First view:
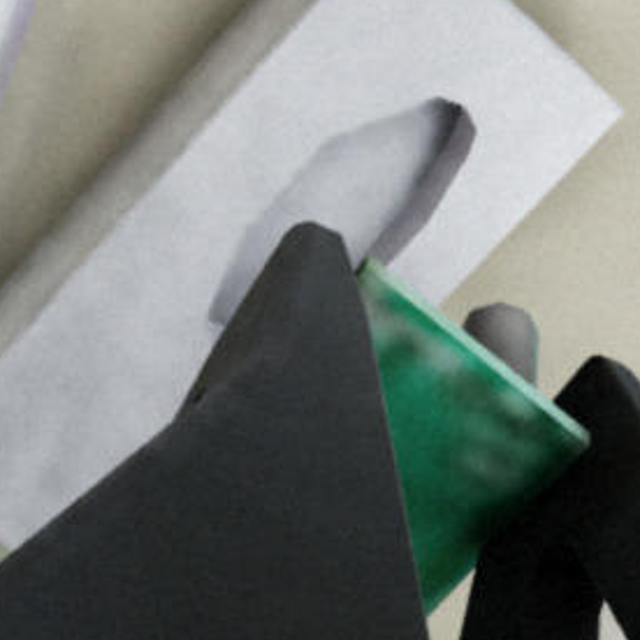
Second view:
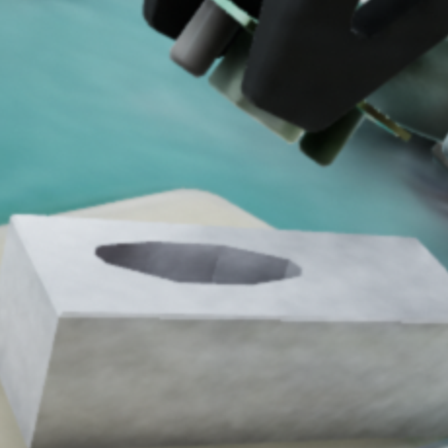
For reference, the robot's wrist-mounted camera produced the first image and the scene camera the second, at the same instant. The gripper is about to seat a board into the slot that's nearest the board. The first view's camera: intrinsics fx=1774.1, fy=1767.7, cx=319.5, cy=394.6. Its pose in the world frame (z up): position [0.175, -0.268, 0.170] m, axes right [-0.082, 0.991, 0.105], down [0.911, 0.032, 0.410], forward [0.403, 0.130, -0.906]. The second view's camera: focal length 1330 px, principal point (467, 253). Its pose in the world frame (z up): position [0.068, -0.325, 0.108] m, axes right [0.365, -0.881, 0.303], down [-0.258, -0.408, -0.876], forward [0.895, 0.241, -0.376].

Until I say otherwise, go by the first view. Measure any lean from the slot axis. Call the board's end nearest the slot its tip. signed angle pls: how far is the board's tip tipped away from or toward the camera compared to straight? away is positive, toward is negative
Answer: -21.4°
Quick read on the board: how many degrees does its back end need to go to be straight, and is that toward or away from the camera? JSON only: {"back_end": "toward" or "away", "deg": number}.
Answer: {"back_end": "toward", "deg": 21.4}
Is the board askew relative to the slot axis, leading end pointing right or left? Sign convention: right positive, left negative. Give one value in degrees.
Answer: 17.2
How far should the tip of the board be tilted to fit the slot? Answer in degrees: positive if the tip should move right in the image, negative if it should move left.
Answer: -17.2°
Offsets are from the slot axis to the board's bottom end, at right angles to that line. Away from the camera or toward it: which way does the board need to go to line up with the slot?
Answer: toward
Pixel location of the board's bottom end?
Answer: (376, 383)
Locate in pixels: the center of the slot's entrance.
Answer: (333, 228)
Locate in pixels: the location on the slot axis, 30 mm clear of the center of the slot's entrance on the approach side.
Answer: (379, 363)
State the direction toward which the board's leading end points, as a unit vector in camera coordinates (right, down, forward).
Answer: [0.08, -0.76, 0.65]
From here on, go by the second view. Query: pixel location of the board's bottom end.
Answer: (249, 118)
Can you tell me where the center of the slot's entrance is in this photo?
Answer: (203, 263)
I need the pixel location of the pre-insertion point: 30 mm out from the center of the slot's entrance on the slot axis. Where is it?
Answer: (254, 68)
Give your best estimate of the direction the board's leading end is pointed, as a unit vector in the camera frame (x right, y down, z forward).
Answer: [-0.55, 0.83, -0.02]
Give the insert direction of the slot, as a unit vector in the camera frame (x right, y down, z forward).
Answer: [-0.30, 0.88, 0.38]
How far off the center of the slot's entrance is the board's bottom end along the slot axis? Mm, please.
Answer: 21.1 mm
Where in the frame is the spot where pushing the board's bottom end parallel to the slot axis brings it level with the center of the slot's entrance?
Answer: (215, 249)
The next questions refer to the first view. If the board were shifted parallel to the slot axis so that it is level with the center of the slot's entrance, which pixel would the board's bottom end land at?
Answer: (345, 287)
